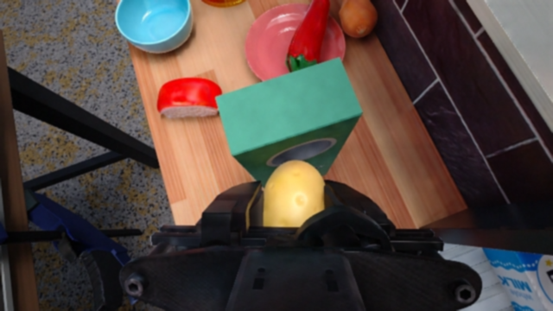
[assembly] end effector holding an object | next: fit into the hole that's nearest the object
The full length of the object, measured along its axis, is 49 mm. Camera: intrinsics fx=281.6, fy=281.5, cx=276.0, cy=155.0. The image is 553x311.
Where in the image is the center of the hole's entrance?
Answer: (301, 153)

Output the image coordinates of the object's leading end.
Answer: (297, 160)

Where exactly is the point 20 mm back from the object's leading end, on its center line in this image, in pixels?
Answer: (294, 200)

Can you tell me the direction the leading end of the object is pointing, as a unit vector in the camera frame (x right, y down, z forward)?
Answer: [0.08, -0.97, 0.24]

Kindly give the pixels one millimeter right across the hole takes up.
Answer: 2.0

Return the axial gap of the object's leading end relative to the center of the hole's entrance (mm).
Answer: 3.0

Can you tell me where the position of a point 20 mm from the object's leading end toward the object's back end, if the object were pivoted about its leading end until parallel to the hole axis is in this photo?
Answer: (310, 198)

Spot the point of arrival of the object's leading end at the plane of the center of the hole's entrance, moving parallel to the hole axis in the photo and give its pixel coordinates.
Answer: (295, 155)

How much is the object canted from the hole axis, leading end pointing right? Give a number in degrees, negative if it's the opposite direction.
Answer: 22

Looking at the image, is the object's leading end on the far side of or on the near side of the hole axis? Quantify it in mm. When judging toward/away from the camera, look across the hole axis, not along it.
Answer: Unclear from this view: somewhere between 1.0 mm to the near side and 9.0 mm to the far side. I'd look again from closer, or from another side.
